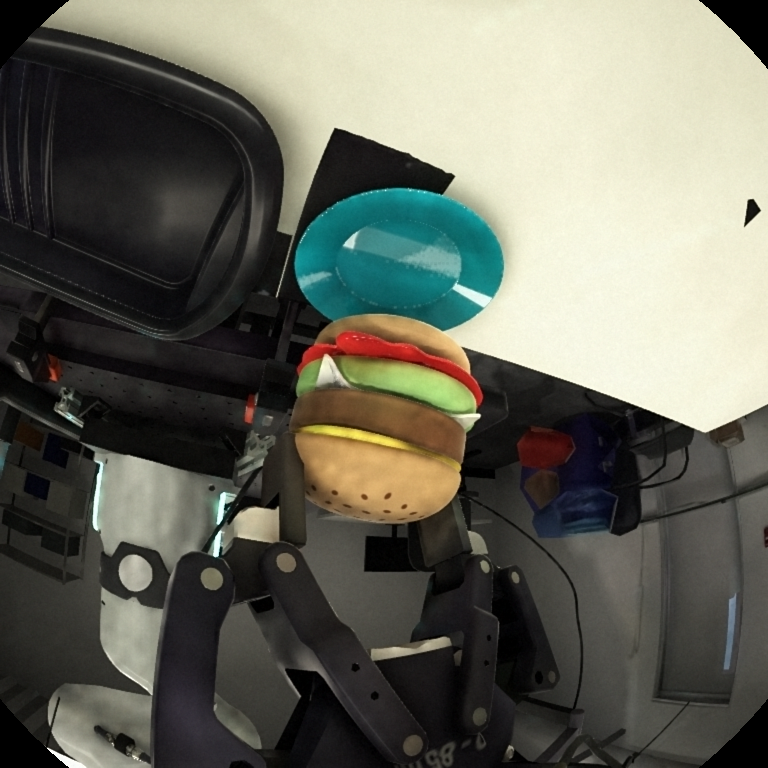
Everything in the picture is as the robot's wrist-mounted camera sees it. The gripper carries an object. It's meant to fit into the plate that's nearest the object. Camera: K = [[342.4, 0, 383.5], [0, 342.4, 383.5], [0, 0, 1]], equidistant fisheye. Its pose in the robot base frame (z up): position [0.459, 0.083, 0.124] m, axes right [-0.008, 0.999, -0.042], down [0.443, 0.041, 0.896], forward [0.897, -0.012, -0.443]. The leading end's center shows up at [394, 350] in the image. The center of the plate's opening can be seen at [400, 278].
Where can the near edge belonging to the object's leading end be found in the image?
[393, 311]
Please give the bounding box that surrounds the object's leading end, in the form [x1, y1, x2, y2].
[326, 310, 464, 379]
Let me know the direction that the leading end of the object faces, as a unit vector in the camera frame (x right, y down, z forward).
[0.19, -0.92, 0.35]
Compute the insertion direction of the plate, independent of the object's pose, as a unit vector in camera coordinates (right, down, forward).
[0.04, -0.90, 0.44]
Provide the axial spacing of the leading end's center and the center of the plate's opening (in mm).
39 mm
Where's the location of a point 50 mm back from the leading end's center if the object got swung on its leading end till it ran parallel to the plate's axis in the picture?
[389, 469]
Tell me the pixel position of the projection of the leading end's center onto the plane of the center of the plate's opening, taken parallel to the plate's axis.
[396, 283]
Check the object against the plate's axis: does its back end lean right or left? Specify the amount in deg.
left, 9°
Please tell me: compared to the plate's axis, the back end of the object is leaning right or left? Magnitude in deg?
left, 9°
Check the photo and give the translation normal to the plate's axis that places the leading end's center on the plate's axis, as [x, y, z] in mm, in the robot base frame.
[-3.6, 1.7, 0.0]
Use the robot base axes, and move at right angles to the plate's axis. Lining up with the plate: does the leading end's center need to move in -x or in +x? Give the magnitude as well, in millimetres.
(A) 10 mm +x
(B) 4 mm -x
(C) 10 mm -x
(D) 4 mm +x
B
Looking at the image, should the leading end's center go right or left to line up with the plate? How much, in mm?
right, 2 mm
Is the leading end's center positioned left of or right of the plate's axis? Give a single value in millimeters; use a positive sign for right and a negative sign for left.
-2
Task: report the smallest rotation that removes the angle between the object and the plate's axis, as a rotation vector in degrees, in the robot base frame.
[-9, -5, 0]
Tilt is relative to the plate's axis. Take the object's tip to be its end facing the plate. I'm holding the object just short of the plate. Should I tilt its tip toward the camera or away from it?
Away from the camera.
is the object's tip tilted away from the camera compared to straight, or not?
no
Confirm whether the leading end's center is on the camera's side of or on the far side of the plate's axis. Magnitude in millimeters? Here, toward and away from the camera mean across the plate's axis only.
far side, 4 mm
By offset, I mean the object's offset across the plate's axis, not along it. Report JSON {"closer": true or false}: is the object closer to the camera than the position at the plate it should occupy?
{"closer": false}
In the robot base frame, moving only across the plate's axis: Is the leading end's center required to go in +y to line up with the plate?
yes
